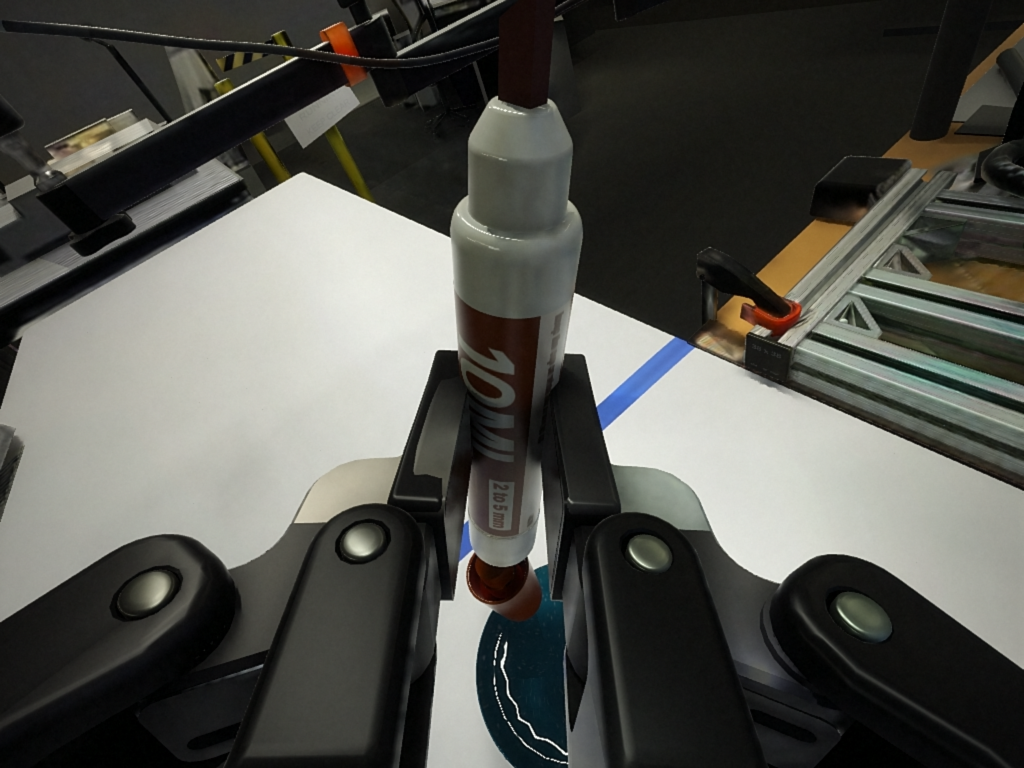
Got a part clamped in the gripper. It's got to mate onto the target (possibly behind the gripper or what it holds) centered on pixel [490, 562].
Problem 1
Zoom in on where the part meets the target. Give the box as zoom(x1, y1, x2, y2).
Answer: zoom(440, 460, 590, 610)
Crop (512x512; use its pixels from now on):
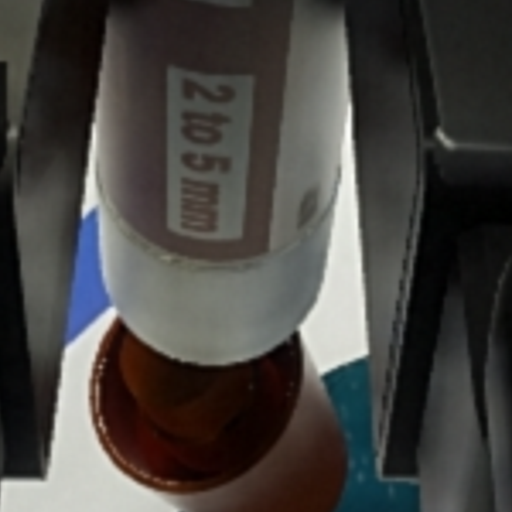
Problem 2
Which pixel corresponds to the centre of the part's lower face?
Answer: (213, 254)
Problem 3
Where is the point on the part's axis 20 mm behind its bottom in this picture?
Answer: (219, 127)
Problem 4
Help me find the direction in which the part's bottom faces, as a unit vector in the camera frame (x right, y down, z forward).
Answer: [-0.04, 0.68, 0.73]
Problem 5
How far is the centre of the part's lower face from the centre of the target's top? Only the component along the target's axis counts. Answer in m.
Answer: 0.005 m
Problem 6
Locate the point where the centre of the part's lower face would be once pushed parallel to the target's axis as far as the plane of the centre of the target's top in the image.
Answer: (233, 281)
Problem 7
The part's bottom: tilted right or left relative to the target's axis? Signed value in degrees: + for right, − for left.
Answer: -19
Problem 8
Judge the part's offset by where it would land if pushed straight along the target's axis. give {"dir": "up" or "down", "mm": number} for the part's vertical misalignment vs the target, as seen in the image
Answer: {"dir": "up", "mm": 5}
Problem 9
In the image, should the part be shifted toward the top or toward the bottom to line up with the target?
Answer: Toward the bottom
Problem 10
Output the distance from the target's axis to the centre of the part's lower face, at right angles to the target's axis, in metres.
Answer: 0.007
